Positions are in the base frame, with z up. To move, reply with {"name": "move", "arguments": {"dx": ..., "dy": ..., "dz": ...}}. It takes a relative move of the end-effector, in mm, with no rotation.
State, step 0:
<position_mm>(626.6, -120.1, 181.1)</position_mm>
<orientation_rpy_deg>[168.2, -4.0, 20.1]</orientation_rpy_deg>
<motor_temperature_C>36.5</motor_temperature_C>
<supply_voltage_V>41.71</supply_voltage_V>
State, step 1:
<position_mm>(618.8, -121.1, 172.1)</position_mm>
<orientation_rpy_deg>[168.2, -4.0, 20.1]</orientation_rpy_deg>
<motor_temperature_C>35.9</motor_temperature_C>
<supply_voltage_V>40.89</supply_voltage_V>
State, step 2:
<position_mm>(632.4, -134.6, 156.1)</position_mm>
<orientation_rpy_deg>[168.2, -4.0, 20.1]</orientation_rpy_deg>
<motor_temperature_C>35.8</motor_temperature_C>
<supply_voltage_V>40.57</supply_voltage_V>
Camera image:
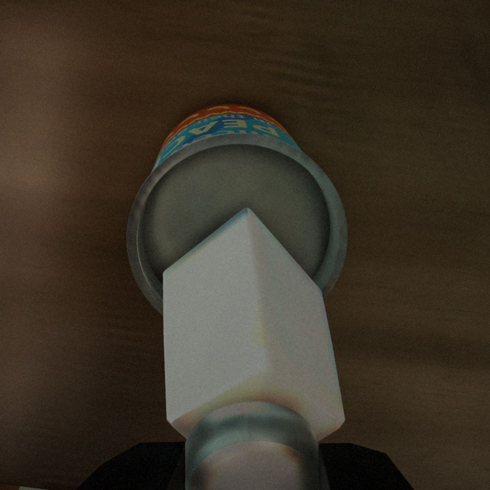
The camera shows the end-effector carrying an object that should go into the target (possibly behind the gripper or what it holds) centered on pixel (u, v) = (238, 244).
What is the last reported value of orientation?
[168.2, -4.0, 20.1]

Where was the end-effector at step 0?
(626.6, -120.1, 181.1)

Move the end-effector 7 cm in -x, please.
{"name": "move", "arguments": {"dx": -70.0, "dy": 0.0, "dz": 0.0}}
